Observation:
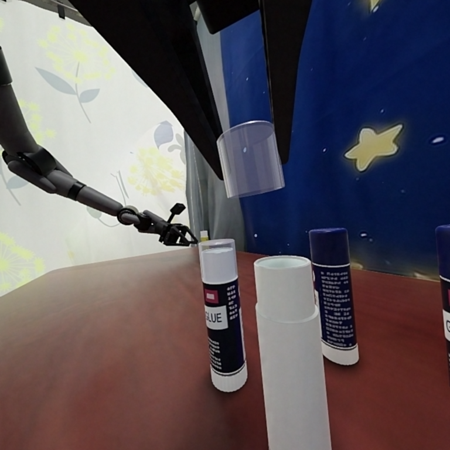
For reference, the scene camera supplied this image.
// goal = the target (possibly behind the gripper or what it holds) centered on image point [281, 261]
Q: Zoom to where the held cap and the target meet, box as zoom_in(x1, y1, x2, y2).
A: zoom_in(170, 100, 360, 290)
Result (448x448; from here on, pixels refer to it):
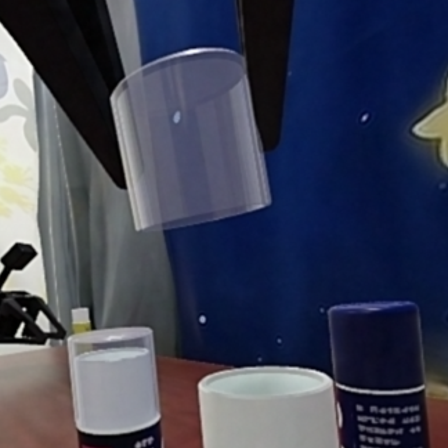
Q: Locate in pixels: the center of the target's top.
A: x=262, y=379
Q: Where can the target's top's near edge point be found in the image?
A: x=268, y=396
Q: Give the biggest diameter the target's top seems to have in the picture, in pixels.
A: 133
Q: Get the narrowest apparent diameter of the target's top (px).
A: 30
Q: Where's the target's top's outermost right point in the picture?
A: x=331, y=376
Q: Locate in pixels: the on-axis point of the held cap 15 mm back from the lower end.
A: x=187, y=138
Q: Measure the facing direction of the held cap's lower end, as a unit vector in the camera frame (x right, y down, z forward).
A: [0.19, 0.98, 0.08]
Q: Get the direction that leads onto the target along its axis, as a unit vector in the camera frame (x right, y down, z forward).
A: [0.10, 1.00, 0.01]
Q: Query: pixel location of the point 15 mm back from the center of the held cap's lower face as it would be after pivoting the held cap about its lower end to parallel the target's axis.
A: x=194, y=138
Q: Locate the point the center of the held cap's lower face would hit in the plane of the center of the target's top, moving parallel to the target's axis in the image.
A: x=217, y=378
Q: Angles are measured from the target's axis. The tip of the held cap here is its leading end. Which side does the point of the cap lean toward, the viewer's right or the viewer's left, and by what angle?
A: The viewer's right, 5°
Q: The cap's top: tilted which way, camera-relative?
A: Toward the camera.
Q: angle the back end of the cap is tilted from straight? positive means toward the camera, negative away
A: +5°
